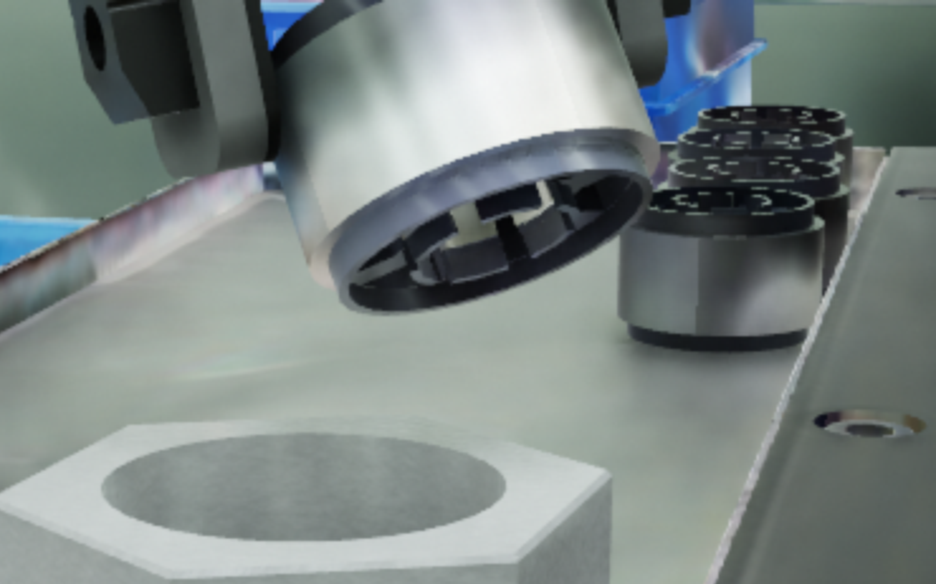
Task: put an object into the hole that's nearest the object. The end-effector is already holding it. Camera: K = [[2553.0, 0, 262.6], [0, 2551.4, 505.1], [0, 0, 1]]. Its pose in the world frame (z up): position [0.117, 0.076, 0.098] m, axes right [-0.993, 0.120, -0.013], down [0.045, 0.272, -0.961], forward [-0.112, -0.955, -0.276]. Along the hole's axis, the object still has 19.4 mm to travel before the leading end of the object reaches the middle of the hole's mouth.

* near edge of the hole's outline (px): [295, 542]
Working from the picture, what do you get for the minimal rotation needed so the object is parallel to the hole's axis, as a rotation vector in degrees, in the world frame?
[-31, -14, 0]
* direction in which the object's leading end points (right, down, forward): [0.30, 0.93, -0.24]
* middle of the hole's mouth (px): [303, 483]
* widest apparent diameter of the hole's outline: 405 px
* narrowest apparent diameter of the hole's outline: 108 px
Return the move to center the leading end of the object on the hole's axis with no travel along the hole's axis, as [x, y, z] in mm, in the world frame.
[20.7, 13.1, 0.0]
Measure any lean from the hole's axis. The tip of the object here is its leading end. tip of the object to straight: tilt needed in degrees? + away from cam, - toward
+29°
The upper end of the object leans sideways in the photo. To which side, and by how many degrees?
Left, 18°
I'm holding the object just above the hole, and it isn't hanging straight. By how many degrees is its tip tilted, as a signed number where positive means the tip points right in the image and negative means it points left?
18°
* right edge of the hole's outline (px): [506, 483]
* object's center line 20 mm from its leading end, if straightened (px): [498, 36]
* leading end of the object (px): [495, 245]
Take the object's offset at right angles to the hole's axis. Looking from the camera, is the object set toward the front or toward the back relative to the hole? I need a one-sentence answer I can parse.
It is set toward the back.
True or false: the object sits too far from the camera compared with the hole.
True
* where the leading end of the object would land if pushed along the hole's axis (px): [493, 439]
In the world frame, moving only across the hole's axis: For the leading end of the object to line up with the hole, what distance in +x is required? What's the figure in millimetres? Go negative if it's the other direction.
20.7
